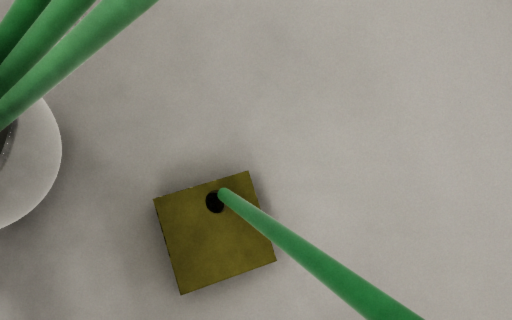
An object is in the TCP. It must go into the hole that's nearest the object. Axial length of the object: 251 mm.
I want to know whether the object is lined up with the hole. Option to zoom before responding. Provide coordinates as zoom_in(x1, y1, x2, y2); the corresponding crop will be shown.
zoom_in(170, 130, 270, 230)
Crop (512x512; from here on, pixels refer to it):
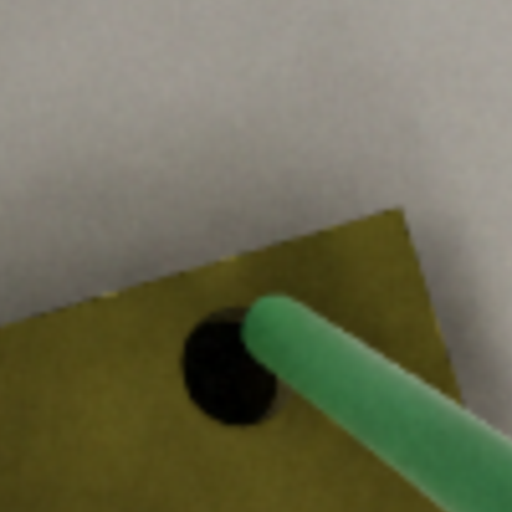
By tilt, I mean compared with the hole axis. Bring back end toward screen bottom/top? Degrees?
Toward screen top, 15°
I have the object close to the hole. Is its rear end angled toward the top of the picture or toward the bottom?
Bottom
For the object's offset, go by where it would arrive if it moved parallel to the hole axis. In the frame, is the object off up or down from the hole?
up
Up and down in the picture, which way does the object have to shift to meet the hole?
Down
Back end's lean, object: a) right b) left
a
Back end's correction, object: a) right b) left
b
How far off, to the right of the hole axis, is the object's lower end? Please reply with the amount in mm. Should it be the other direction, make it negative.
+4
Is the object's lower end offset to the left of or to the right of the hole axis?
Right
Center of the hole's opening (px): (239, 366)
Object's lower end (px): (276, 330)
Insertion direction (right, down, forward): [-0.19, 0.16, 0.97]
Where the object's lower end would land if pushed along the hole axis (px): (273, 332)
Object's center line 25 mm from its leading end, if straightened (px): (306, 309)
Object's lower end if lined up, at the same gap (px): (242, 364)
